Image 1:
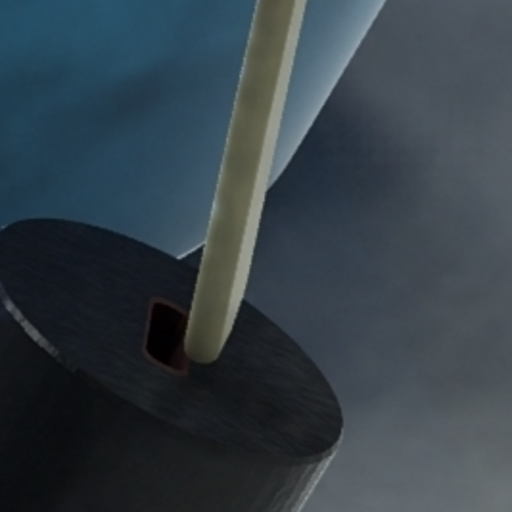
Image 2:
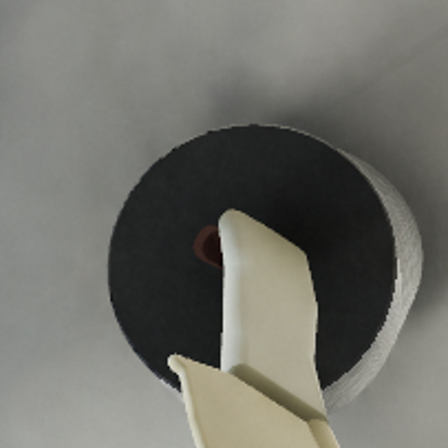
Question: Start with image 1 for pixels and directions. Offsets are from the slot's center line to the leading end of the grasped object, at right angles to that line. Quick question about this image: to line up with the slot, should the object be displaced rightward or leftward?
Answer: It should be displaced leftward.
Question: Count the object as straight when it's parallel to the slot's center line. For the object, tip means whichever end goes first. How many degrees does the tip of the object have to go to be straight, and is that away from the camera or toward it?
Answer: 22°, toward the camera
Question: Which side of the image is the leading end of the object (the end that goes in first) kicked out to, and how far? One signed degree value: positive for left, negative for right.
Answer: -14°
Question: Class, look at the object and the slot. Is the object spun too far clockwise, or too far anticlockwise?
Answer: clockwise
